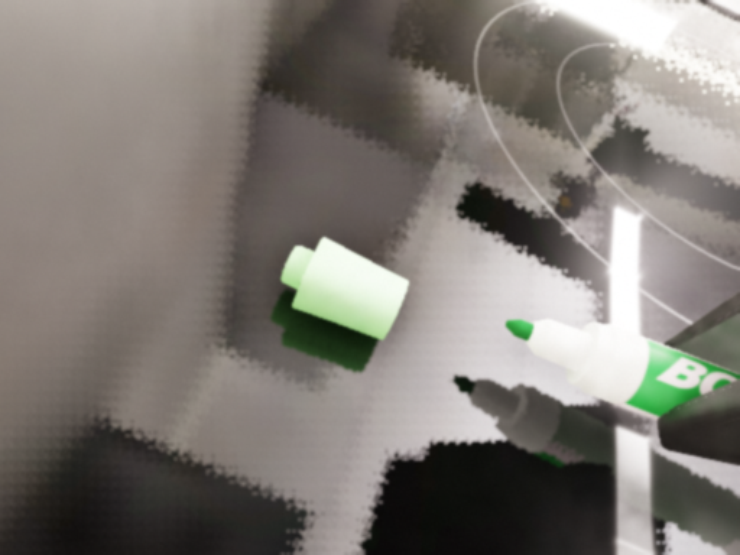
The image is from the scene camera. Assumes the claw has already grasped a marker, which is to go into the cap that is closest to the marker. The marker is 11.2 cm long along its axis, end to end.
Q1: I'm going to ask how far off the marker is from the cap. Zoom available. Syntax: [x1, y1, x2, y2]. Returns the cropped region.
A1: [360, 160, 710, 510]
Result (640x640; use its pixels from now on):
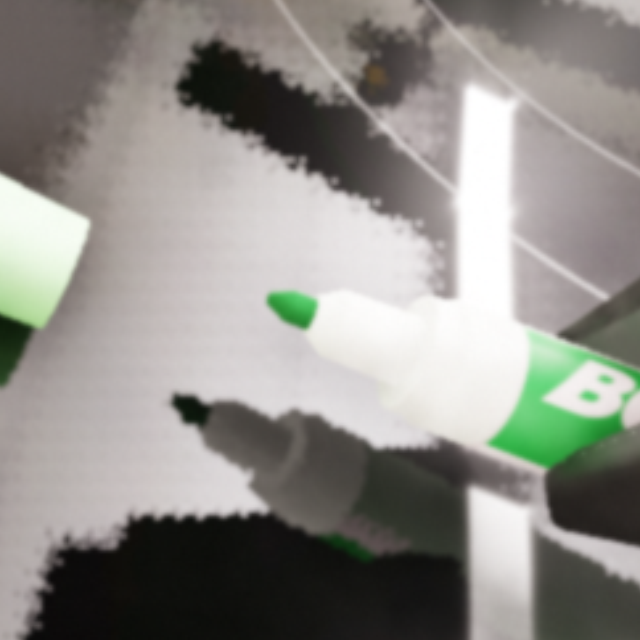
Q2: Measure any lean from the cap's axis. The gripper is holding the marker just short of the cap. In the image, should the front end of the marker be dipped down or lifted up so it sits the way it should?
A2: up
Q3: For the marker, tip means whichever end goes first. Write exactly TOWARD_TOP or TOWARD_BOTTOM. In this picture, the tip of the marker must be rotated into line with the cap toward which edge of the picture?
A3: TOWARD_TOP
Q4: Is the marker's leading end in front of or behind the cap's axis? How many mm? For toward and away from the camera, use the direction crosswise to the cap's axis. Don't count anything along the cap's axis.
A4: Hard to tell from this view: probably between 4 mm in front and 11 mm behind. I'd look again from closer, or from another side.
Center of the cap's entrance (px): [64, 274]
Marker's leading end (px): [267, 297]
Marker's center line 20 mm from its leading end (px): [412, 353]
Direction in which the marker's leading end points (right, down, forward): [-0.93, -0.36, 0.05]
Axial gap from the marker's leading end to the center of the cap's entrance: 25 mm
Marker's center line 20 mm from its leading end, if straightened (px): [405, 359]
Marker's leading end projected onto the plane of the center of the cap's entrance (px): [90, 218]
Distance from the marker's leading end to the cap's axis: 8 mm
